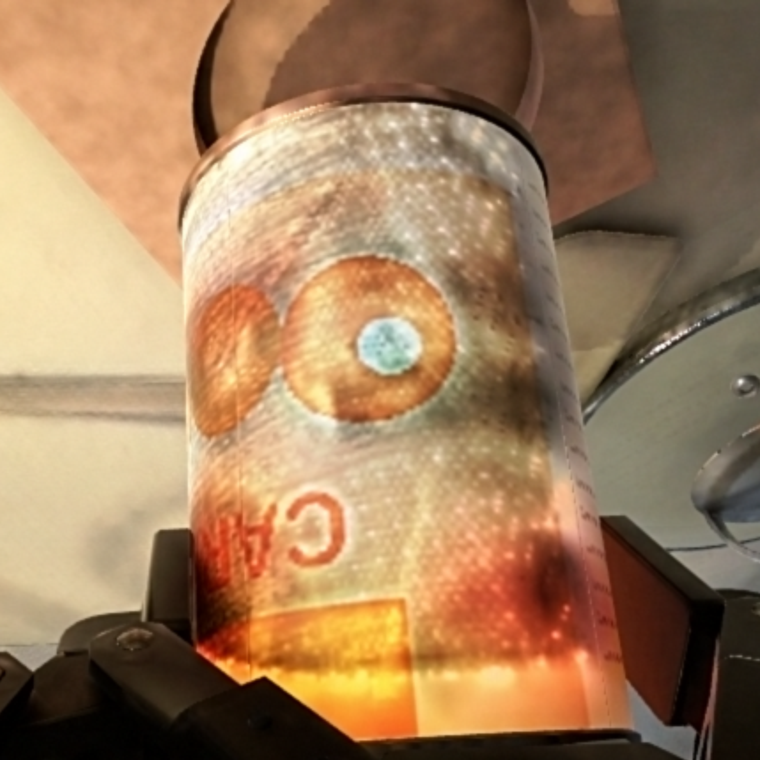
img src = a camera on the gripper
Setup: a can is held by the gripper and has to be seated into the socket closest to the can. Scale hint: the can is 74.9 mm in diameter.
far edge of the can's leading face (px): (386, 305)
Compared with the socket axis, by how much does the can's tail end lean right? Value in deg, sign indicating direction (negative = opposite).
-6
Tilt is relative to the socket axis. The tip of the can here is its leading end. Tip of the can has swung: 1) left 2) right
2
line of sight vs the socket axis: 33°
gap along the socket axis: 35.4 mm
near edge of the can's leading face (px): (319, 89)
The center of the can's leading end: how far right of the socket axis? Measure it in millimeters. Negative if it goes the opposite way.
-6.4
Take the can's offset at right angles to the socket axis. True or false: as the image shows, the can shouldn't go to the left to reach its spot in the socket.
True
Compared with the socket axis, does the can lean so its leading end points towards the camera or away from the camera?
towards
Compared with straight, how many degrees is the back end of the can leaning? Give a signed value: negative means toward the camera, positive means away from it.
+17°
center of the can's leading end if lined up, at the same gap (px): (390, 212)
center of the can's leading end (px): (359, 218)
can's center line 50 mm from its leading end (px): (380, 443)
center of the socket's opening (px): (367, 114)
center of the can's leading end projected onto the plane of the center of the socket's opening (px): (339, 120)
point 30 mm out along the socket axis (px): (386, 196)
